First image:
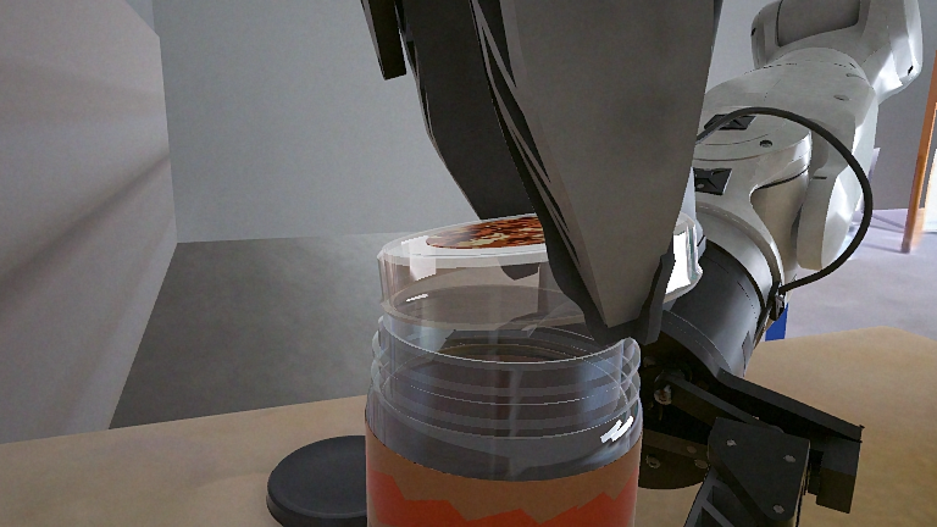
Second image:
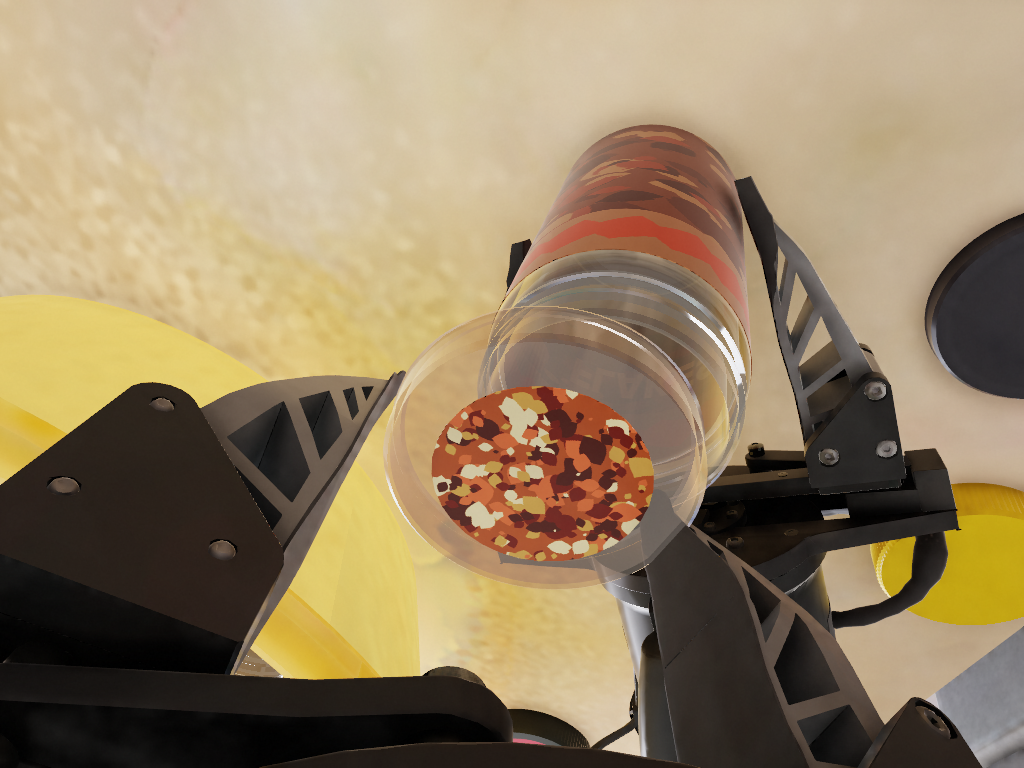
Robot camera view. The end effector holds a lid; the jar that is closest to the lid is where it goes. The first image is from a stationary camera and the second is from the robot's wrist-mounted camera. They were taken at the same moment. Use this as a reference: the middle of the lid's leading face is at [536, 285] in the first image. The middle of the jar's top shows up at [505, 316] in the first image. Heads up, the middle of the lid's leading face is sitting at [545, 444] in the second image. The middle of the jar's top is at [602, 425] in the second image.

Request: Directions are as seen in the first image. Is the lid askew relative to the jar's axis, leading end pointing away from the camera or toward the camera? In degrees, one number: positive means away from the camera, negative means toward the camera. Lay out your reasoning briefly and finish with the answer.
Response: Leading end at [536, 285]
10 mm back along its center line: [531, 238]
If it were straight, that would be at [538, 238]
The difference has a component of 0.4 px away from the camera
At about 0.91 px/mm, that's 0.4 / 0.91 = 0.4 mm
Its tail end leans asin(0.4 / 10) = 2° that way, so its leading end points toward the camera
Final answer: -2
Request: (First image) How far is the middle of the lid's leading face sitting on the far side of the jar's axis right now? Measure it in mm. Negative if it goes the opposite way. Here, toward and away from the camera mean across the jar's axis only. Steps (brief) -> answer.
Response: The first image: leading end at [536, 285], jar at [505, 316]
The second image: leading end at [545, 444], jar at [602, 425]
Let g be the gap along the axis, d the offset away from the first image's camera, and s the offset to the right in the first image
s ≈ 6.5 mm
In the first image it looks 6.9 mm out along the axis: 0.95 g + 0.31 d - 0.01 s = 6.9
In the second image it looks -10.9 mm across the axis (right is positive): 0.82 d - 0.57 s = -10.9
Solving: g = 10.2 mm, d = -8.8 mm
Final answer: -8.8
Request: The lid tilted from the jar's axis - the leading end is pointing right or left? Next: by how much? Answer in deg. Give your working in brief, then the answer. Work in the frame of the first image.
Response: Leading end at [536, 285]
10 mm back along its center line: [531, 238]
If it were straight, that would be at [538, 238]
The difference has a component of 6.9 px left
At about 4.83 px/mm, that's 6.9 / 4.83 = 1.4 mm
Its tail end leans asin(1.4 / 10) = 8° that way, so its leading end points right
Final answer: right, 8°
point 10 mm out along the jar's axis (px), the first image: [507, 274]
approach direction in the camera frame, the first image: [-0.02, 0.97, 0.23]
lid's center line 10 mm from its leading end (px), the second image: [541, 474]
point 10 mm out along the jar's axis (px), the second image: [595, 454]
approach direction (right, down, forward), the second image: [0.24, -0.57, 0.78]
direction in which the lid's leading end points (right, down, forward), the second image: [0.11, -0.52, 0.85]
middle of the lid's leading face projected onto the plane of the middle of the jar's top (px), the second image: [554, 415]
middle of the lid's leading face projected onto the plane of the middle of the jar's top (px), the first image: [534, 330]
